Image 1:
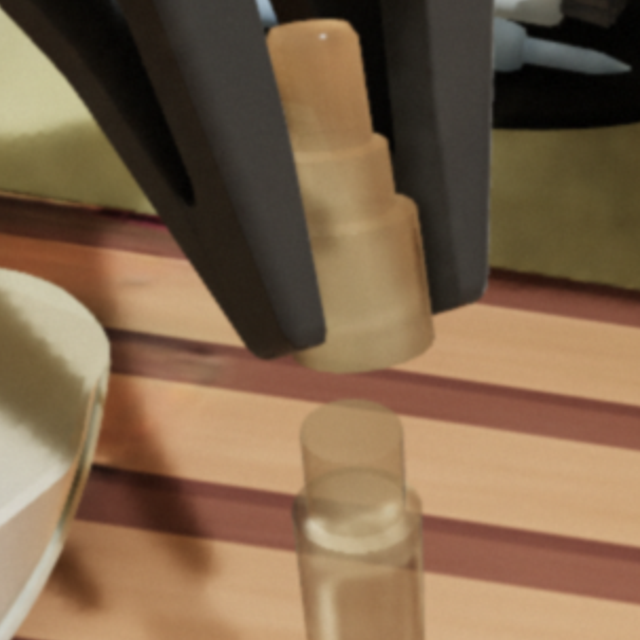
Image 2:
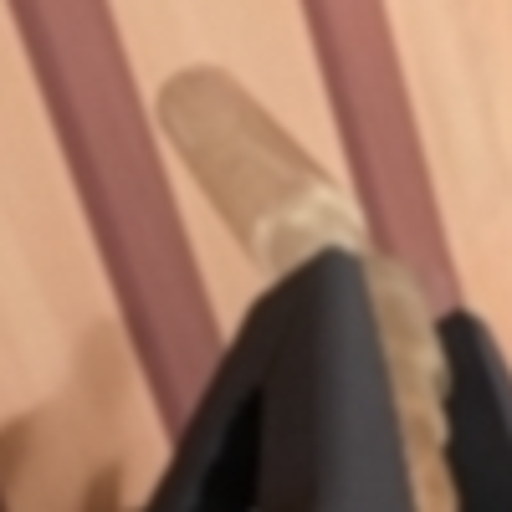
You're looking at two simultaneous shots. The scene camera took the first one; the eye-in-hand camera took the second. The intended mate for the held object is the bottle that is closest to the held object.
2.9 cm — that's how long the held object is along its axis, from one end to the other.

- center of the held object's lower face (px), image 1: (363, 344)
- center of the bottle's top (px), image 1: (351, 430)
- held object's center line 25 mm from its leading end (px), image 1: (318, 76)
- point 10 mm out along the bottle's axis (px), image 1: (346, 350)
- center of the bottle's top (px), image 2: (339, 277)
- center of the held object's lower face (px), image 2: (355, 308)
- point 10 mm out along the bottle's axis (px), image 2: (369, 314)
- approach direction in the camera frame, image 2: [-0.40, -0.21, 0.89]
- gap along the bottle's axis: 10 mm
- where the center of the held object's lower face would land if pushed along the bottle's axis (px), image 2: (325, 271)
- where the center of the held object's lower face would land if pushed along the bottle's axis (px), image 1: (367, 425)
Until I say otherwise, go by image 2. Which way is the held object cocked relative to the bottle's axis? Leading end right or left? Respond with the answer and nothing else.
right
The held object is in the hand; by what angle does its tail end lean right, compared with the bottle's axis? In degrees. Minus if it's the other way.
-9
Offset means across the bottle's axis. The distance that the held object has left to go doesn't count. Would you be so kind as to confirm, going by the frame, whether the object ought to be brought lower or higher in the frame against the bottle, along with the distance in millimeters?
Lower, 1 mm
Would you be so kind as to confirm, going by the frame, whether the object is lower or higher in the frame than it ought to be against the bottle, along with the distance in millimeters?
Higher, 1 mm
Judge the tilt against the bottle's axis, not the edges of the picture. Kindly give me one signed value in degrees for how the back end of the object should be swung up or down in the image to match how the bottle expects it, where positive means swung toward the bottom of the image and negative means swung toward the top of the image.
-13°
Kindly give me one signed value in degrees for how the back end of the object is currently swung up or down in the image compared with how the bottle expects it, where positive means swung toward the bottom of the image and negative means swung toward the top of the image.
+13°
